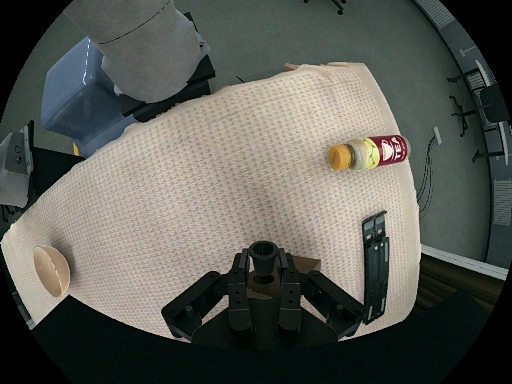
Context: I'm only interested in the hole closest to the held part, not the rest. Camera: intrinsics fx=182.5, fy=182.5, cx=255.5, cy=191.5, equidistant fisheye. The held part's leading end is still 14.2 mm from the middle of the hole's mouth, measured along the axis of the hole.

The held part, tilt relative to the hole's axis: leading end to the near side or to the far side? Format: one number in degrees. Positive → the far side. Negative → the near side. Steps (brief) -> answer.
If it were straight, the held part would be seen about 64° from end-on
It's seen about 44° from end-on
Its rear end leans 64 - 44 = 20° to the near side, so its leading end points to the far side
Final answer: 20
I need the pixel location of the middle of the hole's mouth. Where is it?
(263, 278)
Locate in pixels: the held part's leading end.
(263, 270)
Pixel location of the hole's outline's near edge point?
(263, 284)
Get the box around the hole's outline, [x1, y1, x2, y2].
[252, 273, 274, 284]
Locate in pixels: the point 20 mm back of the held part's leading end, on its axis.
(263, 256)
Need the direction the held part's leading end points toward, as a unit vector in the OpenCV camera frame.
[0.04, 0.93, 0.36]
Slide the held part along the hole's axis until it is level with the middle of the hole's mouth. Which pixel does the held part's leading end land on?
(263, 281)
